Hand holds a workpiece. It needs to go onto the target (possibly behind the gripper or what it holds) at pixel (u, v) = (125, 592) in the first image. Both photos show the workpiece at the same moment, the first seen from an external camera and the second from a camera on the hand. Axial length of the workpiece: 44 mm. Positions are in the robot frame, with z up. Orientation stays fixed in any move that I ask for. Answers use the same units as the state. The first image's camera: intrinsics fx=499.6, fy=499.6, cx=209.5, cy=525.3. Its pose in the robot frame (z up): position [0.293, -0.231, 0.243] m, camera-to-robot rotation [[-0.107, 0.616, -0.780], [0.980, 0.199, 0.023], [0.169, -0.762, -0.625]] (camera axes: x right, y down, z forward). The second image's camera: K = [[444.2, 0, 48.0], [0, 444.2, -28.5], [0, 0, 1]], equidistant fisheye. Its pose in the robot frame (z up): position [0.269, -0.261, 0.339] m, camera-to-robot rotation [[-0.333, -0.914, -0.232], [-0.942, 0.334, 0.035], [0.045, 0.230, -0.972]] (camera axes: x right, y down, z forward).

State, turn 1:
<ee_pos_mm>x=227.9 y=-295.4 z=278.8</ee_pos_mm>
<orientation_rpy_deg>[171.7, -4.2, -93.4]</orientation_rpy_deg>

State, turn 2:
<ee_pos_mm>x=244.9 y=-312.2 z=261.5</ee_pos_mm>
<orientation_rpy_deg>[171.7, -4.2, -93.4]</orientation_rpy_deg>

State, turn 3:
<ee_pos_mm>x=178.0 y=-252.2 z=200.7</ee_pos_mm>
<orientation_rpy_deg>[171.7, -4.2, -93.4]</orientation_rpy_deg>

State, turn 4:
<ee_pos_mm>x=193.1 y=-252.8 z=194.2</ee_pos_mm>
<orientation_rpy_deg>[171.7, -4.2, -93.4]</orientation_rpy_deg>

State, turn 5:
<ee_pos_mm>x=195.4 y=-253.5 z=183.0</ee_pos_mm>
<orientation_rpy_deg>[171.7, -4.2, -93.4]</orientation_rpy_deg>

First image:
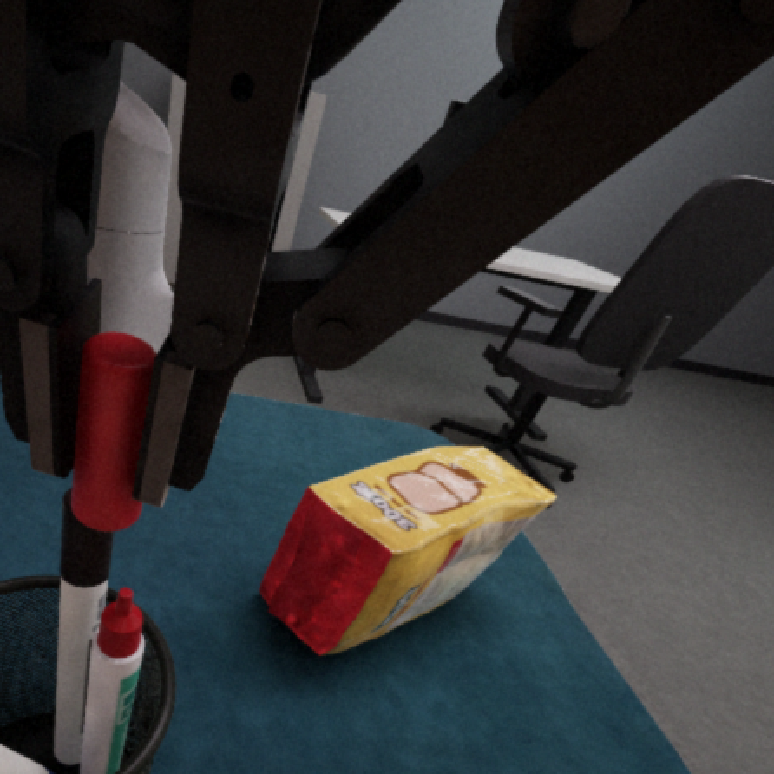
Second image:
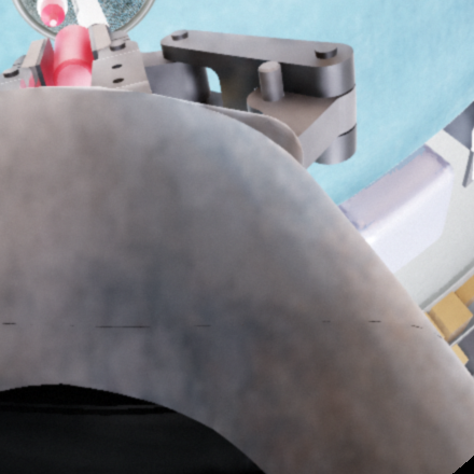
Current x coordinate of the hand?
195.4

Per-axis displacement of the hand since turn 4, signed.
x=2.3 y=-0.7 z=-11.2

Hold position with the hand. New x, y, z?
x=195.4 y=-253.5 z=183.0

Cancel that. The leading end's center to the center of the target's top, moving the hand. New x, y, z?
x=197.9 y=-246.2 z=155.4
